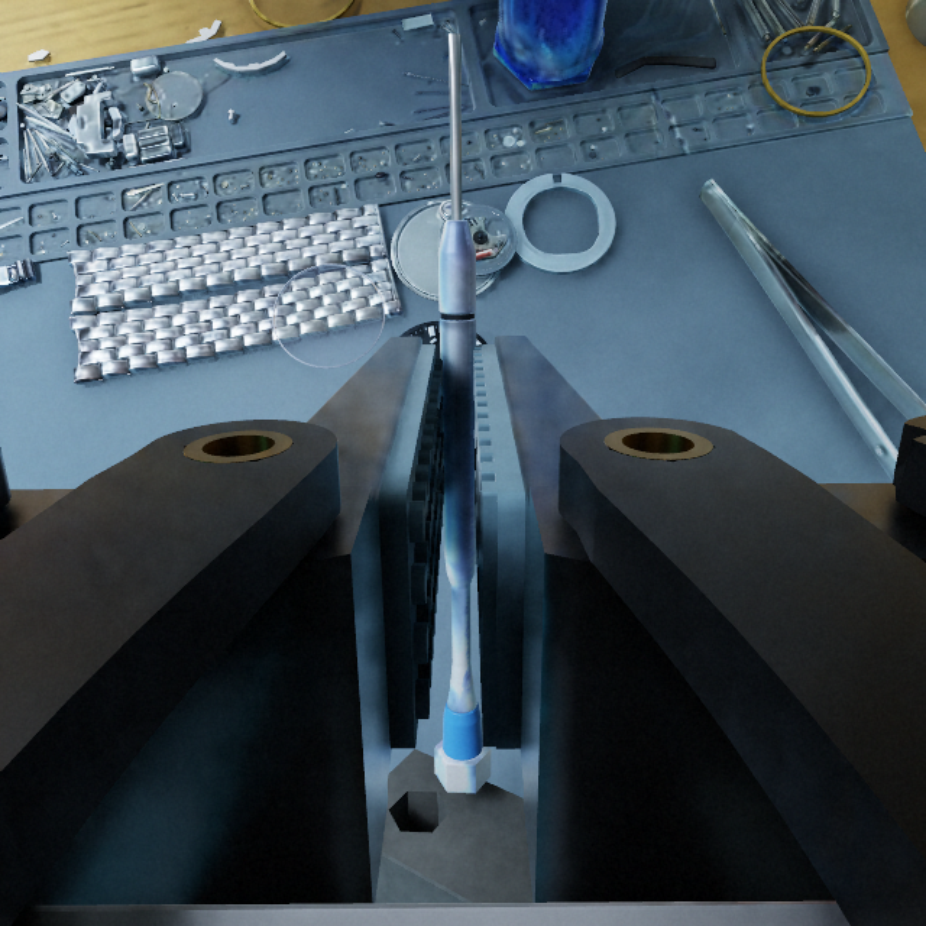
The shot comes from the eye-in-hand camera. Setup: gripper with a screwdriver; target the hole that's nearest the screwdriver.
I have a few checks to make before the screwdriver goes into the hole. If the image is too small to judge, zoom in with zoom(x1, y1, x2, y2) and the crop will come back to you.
zoom(270, 570, 550, 850)
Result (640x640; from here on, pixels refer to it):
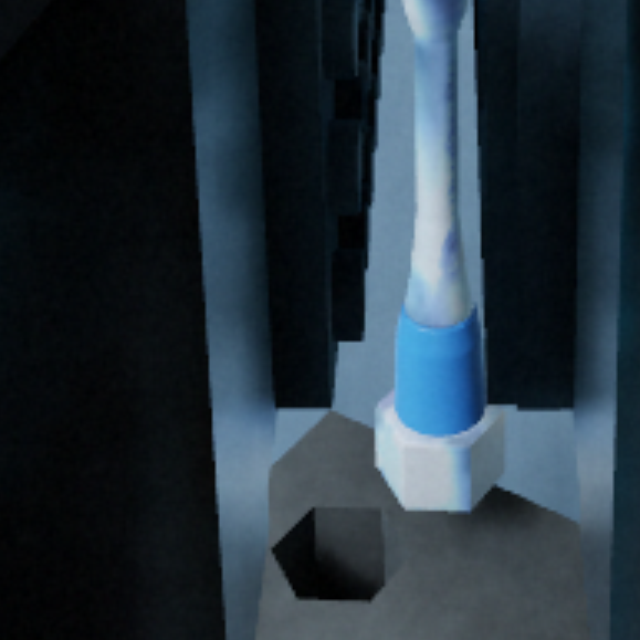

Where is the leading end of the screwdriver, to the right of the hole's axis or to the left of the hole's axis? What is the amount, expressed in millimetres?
Right, 7.6 mm

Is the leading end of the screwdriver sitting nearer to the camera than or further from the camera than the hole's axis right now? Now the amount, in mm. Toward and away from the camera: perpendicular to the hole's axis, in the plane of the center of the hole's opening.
Further, 2.5 mm

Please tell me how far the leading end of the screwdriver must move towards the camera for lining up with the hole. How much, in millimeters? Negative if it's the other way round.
2.5

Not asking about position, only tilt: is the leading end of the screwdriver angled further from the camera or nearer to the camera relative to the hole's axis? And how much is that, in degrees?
Nearer, 0.7°
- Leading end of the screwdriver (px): (441, 472)
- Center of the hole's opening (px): (340, 552)
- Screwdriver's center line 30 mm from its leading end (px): (436, 117)
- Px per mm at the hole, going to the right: 13.6
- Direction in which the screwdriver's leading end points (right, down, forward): [0.01, 0.95, 0.32]
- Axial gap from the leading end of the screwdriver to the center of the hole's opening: 4.6 mm
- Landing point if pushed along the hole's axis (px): (442, 522)
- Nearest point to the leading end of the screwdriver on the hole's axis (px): (338, 502)
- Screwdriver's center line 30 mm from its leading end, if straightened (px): (431, 120)
